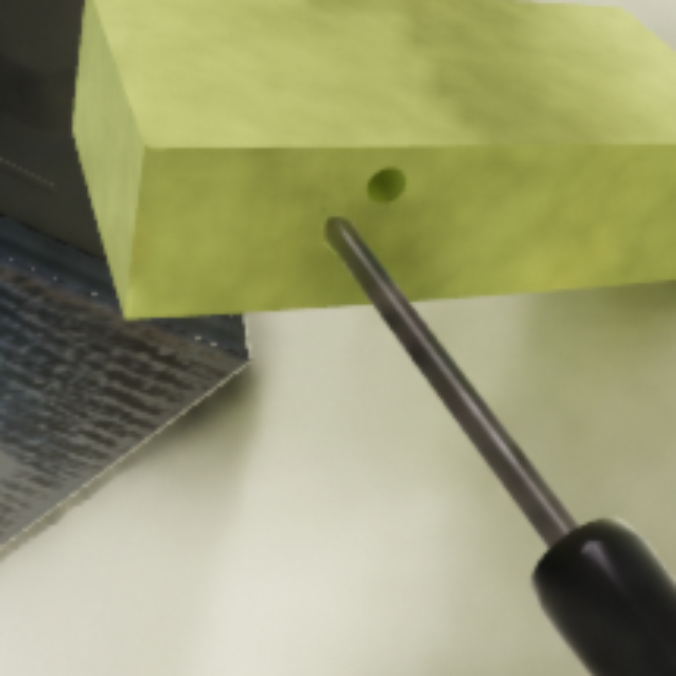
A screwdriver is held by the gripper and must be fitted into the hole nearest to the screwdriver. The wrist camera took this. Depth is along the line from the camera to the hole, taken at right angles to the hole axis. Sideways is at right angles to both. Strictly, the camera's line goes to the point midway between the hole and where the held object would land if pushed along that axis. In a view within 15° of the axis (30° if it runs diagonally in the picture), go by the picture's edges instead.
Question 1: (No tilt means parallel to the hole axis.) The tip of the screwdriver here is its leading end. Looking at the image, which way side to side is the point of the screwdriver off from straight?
Left

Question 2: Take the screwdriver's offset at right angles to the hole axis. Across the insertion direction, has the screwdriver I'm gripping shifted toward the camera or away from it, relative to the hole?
It has shifted toward the camera.

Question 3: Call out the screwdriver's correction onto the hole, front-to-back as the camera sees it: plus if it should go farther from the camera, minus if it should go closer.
+4.6 mm

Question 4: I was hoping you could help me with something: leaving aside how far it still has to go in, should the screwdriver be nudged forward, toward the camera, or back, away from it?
back

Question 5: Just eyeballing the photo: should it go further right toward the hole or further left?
It should go further right.

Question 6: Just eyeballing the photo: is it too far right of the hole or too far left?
It's too far left.

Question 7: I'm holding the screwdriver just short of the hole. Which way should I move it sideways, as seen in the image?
Right.
